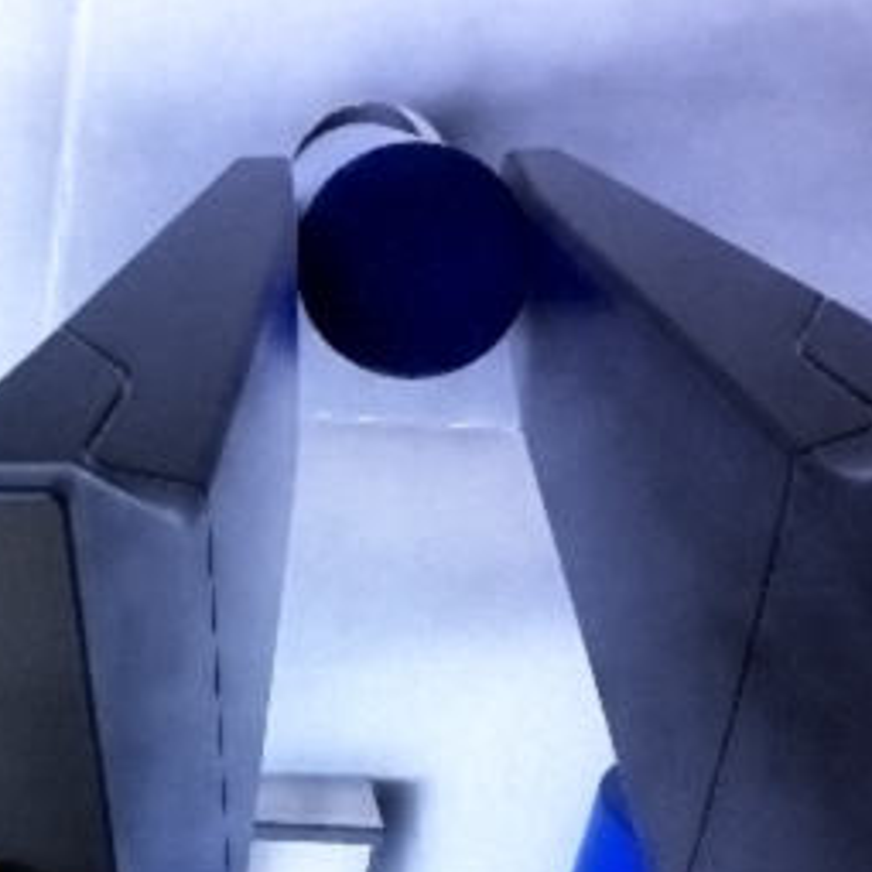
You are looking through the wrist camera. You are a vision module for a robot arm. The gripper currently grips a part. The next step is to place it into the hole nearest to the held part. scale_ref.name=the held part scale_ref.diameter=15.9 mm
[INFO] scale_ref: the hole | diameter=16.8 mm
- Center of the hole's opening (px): (372, 186)
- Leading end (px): (362, 204)
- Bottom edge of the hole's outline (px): (371, 269)
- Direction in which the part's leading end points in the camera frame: [0.02, -0.03, 1.00]
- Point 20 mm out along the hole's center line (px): (407, 214)
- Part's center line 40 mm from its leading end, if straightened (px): (442, 277)
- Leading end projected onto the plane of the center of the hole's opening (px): (357, 199)
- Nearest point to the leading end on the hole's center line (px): (378, 190)
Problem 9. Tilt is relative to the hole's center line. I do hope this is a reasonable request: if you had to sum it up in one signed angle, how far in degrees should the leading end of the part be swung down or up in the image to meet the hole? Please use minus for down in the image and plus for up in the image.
+3°
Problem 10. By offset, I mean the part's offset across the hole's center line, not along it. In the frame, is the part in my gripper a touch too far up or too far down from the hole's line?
down
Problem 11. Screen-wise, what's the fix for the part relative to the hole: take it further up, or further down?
Take it further up on the screen.
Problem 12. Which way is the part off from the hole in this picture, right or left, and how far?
Left, 1.5 mm
